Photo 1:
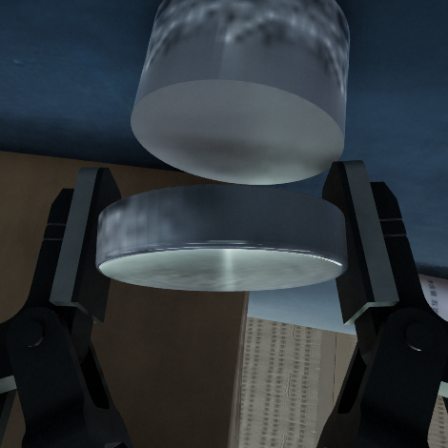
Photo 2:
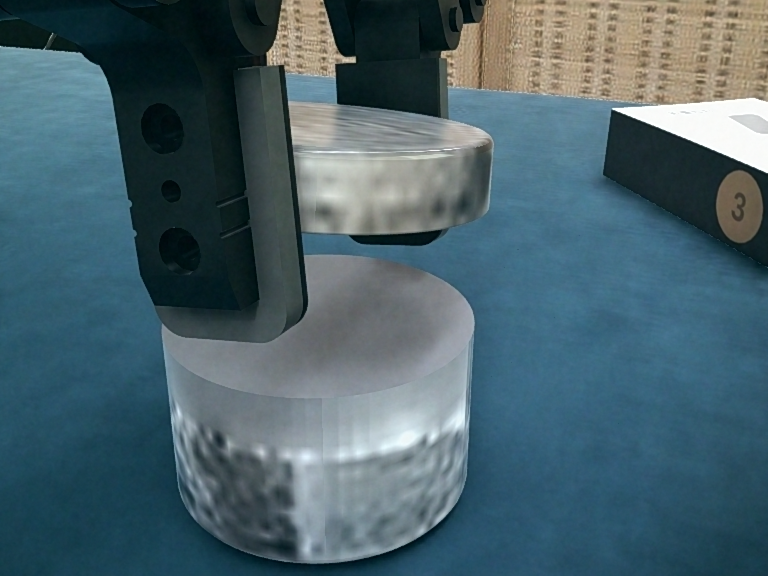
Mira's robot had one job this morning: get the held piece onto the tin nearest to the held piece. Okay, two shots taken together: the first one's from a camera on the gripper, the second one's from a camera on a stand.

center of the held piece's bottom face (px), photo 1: (219, 227)
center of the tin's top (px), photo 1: (233, 143)
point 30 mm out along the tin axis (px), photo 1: (217, 247)
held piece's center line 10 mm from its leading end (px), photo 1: (219, 266)
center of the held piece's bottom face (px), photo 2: (314, 191)
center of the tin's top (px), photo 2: (319, 315)
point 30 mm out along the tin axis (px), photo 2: (315, 161)
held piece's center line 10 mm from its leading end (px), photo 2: (317, 134)
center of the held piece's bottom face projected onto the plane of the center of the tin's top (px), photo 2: (318, 316)
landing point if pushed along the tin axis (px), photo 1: (232, 142)
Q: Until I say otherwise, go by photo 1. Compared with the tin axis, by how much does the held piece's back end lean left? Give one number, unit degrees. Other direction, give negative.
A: -9
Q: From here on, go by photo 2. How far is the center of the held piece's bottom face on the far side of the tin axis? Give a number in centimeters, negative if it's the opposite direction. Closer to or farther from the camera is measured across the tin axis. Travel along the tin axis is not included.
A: -0.03
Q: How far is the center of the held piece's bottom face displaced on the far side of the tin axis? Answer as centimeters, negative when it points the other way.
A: -0.03
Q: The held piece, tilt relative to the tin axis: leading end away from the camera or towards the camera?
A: towards
